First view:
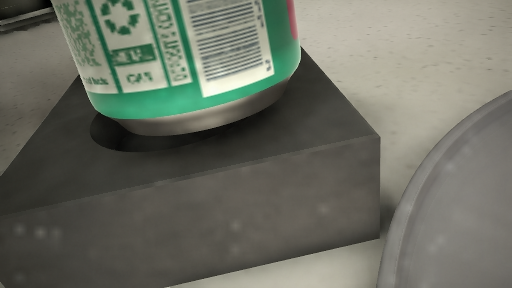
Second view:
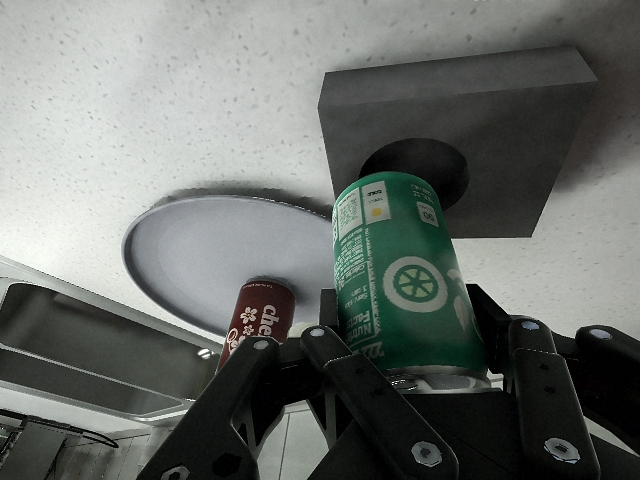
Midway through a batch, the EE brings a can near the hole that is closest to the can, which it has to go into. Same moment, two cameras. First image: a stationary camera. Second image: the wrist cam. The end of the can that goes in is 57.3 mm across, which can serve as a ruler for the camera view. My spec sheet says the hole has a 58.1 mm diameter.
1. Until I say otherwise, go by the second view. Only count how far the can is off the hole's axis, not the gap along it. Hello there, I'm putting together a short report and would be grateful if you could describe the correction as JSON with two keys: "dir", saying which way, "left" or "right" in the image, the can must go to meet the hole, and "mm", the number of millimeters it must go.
{"dir": "right", "mm": 15.9}
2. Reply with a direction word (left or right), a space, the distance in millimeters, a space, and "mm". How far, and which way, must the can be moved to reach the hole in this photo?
right 15.9 mm
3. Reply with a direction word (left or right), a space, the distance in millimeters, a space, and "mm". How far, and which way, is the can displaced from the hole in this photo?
left 15.9 mm
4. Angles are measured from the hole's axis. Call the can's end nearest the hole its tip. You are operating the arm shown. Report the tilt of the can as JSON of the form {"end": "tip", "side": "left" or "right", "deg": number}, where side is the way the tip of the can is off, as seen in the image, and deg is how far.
{"end": "tip", "side": "left", "deg": 7}
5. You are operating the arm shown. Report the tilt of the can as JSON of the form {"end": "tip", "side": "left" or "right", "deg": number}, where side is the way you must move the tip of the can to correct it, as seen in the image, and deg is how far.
{"end": "tip", "side": "right", "deg": 7}
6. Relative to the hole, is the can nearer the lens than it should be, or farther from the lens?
Farther
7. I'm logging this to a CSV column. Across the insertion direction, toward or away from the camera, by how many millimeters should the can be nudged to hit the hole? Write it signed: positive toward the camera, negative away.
9.2
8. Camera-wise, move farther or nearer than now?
Nearer
